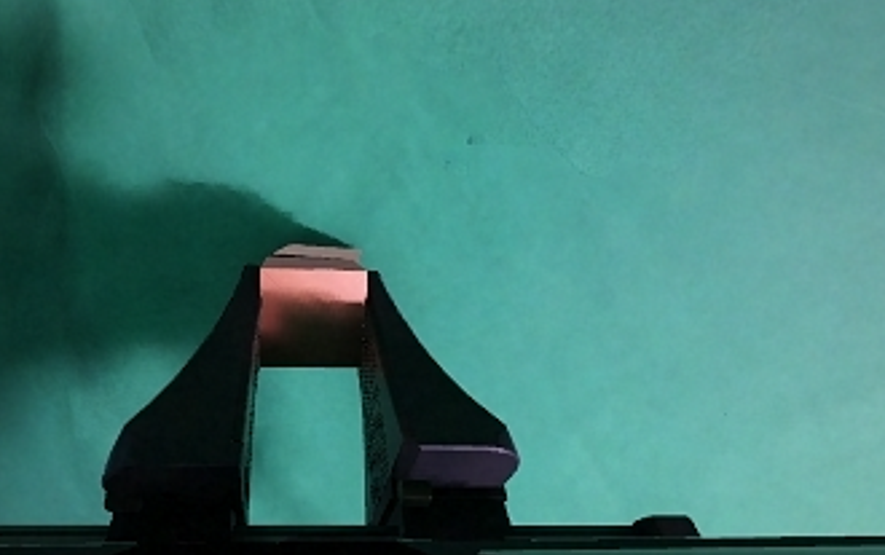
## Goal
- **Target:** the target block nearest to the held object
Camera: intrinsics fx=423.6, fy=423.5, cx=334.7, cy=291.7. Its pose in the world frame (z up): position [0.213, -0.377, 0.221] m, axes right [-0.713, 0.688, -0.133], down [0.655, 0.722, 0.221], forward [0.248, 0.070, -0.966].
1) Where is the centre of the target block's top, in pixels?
(310, 296)

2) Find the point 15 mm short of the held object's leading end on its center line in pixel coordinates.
(310, 308)

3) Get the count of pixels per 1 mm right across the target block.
2.7

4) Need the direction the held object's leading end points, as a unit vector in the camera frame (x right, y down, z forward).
[-0.10, -0.19, 0.98]

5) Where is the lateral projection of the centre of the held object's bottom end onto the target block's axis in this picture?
(308, 298)

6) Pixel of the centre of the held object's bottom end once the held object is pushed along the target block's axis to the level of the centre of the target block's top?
(311, 296)

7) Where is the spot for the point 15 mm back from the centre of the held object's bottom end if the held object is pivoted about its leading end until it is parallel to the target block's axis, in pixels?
(300, 309)

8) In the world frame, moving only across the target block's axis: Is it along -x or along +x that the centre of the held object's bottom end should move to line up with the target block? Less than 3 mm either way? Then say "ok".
ok

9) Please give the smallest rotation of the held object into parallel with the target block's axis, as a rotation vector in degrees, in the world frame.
[8, 11, 0]

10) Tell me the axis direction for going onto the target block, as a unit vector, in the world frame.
[0.00, 0.00, -1.00]

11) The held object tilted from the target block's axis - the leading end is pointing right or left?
left

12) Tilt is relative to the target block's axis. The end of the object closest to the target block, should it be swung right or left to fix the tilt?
It should be swung right.

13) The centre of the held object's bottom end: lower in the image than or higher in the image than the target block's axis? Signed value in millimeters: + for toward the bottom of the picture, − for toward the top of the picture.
0

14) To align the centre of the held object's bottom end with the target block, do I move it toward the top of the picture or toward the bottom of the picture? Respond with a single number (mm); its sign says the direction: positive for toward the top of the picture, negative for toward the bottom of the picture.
0
